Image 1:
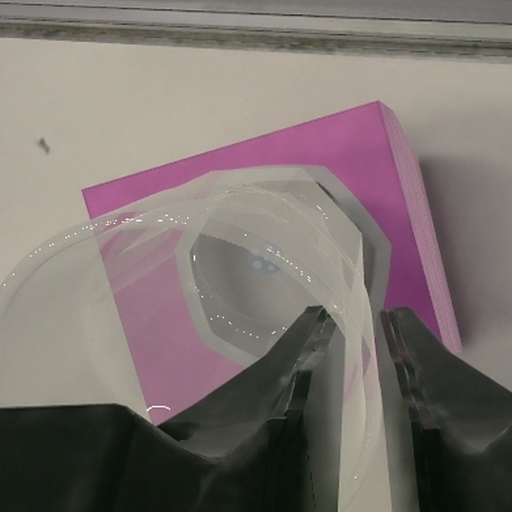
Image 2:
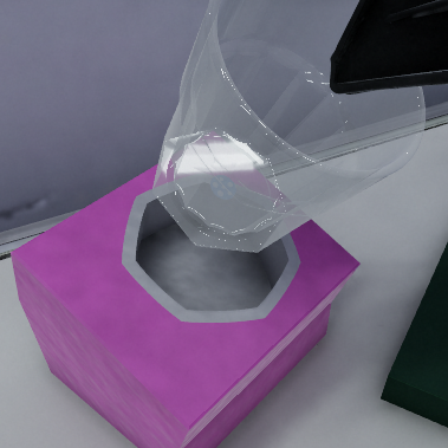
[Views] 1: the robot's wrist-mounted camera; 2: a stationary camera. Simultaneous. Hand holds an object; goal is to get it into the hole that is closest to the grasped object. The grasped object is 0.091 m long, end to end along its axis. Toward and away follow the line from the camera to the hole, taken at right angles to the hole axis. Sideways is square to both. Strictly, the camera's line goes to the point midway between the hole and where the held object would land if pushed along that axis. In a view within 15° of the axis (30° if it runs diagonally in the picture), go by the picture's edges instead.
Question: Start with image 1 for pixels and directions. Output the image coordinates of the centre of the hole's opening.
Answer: [281, 272]
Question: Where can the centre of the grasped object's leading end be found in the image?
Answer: [266, 256]
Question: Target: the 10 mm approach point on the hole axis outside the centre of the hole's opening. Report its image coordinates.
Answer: [273, 277]
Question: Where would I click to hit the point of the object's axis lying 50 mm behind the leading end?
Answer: [227, 322]
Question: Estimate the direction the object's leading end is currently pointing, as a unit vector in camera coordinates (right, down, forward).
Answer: [0.06, -0.33, 0.94]
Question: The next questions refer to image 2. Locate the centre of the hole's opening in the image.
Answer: [213, 245]
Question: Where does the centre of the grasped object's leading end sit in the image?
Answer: [222, 188]
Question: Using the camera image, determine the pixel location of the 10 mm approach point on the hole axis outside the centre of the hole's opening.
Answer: [217, 233]
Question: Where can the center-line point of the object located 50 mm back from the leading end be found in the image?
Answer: [272, 129]
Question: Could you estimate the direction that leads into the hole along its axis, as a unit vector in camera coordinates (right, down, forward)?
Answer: [-0.31, 0.48, 0.82]
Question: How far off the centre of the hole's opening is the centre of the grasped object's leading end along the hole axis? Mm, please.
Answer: 29.8 mm
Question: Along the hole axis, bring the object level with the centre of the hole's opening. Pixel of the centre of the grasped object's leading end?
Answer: [210, 225]
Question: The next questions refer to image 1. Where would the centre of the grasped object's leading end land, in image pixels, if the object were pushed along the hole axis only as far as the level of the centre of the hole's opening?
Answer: [291, 245]
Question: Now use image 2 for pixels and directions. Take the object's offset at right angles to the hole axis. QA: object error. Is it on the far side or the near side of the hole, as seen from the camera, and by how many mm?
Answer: Far side, 10.5 mm
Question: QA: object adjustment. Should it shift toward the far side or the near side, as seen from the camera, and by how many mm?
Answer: Near side, 10.5 mm
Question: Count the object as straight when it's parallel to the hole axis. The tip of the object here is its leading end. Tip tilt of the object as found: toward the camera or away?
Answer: As found, the tip is tilted 5° away from the camera.
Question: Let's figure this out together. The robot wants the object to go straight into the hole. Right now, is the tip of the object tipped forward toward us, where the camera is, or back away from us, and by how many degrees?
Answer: Back away from us, 5 degrees.
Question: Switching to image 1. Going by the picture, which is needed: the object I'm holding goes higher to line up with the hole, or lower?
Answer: lower
